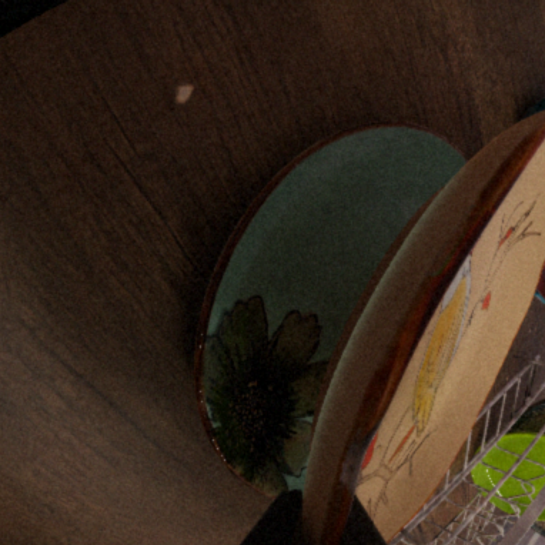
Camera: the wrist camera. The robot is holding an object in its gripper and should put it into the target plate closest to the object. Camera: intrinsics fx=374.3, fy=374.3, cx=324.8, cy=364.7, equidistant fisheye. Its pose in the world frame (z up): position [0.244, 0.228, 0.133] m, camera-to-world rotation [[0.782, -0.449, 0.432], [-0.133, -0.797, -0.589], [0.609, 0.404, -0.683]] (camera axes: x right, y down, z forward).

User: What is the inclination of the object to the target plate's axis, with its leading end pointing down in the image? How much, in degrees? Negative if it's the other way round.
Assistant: -0.3
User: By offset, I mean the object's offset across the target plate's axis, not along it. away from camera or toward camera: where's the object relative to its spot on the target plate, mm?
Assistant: toward camera, 22.7 mm
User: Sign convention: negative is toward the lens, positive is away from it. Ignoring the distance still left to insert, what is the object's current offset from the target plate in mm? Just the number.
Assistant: -22.7
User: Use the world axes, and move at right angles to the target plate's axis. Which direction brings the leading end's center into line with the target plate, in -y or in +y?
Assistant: -y
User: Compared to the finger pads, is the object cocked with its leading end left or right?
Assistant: left
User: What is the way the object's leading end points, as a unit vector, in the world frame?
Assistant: [-0.20, 0.19, -0.96]
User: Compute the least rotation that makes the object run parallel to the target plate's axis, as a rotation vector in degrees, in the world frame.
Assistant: [-11, -12, 0]
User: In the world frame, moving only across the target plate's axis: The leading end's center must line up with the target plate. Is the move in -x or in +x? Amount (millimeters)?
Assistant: +x, 16.0 mm
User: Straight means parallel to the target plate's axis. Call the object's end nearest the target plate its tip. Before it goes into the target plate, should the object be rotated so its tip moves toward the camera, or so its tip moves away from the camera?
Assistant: It should be rotated so its tip moves away from the camera.
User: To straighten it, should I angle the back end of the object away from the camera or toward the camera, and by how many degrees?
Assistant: Toward the camera, 16.0 degrees
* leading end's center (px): (423, 347)
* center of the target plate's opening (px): (394, 336)
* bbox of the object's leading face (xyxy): [308, 175, 491, 494]
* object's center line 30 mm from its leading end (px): (489, 381)
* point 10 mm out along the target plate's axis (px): (409, 344)
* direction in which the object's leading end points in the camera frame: [-0.77, -0.45, 0.46]
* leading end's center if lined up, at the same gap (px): (444, 361)
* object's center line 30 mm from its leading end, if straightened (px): (485, 378)
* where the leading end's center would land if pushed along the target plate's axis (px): (369, 321)
